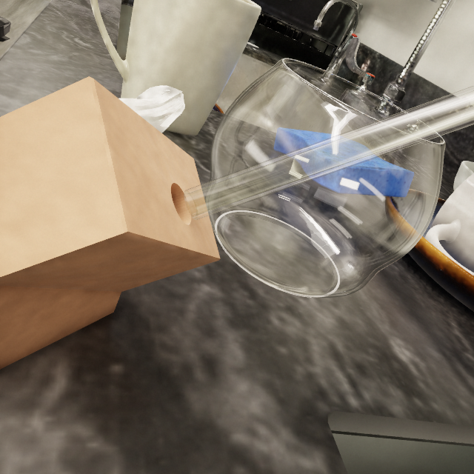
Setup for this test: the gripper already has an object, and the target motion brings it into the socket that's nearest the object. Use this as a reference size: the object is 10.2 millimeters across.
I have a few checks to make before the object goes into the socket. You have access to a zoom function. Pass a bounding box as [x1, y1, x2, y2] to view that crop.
[150, 130, 290, 270]
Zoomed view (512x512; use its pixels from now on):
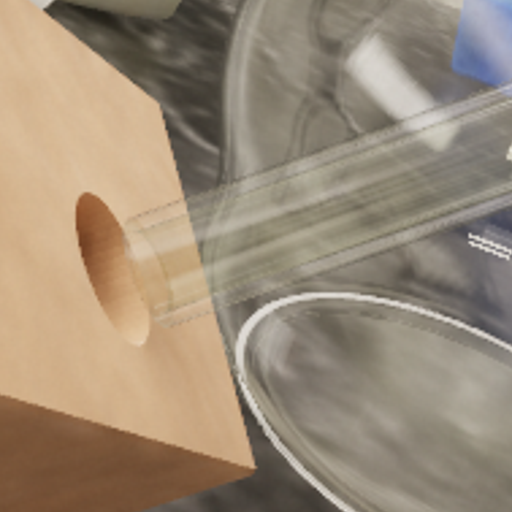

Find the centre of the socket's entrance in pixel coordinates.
(113, 268)

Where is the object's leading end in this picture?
(147, 273)

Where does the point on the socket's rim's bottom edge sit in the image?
(141, 344)

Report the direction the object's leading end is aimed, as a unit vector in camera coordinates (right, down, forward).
[-0.92, 0.30, 0.23]

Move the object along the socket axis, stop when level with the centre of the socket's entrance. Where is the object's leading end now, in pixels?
(130, 279)

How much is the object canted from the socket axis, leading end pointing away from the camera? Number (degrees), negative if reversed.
0

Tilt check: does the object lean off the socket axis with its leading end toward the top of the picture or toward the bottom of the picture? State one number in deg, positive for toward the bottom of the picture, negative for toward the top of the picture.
0

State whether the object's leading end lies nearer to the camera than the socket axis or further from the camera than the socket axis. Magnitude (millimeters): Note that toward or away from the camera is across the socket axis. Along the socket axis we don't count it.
further, 3.4 mm

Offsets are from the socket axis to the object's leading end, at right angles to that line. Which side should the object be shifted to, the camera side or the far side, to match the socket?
The camera side, 3.4 mm.

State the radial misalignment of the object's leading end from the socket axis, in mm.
3.7 mm
